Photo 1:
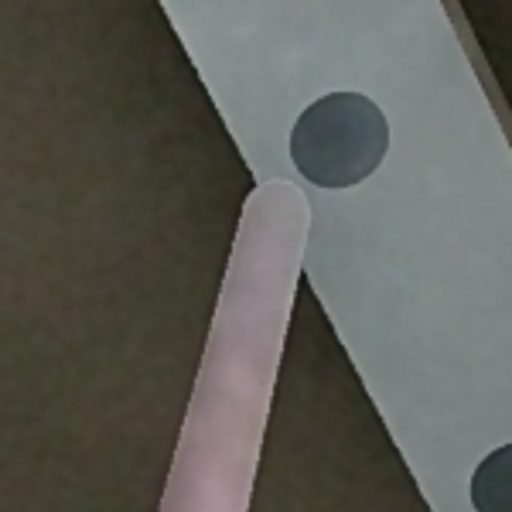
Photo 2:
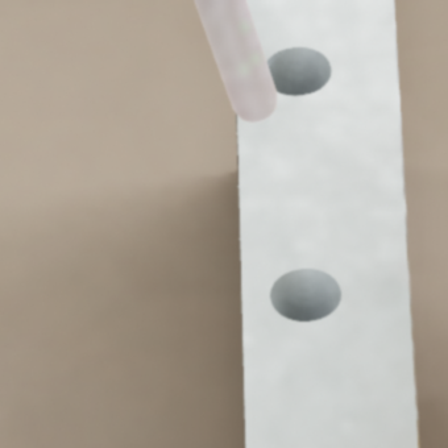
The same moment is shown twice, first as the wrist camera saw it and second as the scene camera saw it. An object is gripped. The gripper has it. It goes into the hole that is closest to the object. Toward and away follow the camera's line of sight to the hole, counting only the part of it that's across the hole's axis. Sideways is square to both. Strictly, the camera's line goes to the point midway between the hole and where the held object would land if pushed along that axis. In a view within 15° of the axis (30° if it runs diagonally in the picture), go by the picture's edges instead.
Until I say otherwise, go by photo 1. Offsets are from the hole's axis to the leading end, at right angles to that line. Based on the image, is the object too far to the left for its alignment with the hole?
Yes
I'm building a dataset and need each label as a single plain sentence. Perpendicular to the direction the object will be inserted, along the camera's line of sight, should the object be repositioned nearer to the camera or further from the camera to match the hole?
It should be repositioned further from the camera.
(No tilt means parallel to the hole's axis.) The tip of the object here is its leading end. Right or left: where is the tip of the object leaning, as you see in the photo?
right
